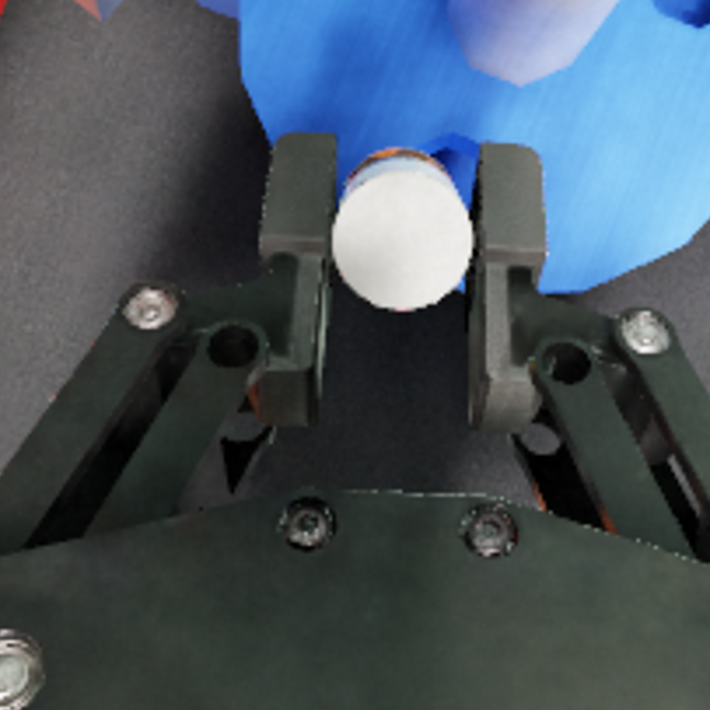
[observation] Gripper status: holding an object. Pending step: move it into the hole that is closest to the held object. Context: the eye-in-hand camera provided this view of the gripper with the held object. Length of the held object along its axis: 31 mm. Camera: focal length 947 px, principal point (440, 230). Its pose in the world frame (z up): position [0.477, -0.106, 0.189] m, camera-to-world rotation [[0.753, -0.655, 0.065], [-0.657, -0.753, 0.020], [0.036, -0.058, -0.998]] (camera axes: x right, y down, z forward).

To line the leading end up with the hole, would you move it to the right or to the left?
right
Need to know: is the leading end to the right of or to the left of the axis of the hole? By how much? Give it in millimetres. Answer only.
left, 9.2 mm
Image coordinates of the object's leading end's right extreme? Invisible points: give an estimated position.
(456, 203)
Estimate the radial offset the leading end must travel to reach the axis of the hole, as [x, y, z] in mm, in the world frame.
[9.5, -3.1, 0.0]
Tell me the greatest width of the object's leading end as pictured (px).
114 px
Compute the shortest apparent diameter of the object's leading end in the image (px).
111 px
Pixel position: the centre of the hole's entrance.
(452, 188)
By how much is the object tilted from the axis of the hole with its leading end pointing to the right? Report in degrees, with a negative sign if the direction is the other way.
-1
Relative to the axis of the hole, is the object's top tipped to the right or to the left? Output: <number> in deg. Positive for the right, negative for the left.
1
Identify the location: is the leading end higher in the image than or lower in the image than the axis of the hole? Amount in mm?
lower, 3.9 mm
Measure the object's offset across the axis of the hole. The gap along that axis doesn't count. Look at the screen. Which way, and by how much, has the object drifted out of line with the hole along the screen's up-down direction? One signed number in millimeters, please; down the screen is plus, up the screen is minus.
+3.9 mm
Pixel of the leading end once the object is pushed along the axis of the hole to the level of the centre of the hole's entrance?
(400, 210)
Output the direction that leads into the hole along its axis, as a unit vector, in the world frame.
[0.00, 0.00, -1.00]
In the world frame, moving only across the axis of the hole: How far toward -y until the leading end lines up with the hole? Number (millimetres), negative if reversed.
3.1
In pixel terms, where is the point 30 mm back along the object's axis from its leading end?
(402, 239)
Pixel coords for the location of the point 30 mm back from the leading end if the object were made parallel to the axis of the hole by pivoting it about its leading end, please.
(397, 182)
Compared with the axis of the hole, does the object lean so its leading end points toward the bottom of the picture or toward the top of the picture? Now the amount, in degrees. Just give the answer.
up, 14 degrees
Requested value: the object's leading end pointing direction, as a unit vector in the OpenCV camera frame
[-0.06, -0.18, 0.98]
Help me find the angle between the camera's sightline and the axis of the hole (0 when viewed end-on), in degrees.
6 degrees
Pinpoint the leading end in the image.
(399, 203)
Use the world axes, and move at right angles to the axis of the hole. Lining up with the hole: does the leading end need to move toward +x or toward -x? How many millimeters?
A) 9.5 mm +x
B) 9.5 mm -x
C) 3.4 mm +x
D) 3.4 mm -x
A
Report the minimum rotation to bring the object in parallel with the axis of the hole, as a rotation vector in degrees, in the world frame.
[-11, 8, 0]
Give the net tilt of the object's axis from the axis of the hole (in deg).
14 degrees
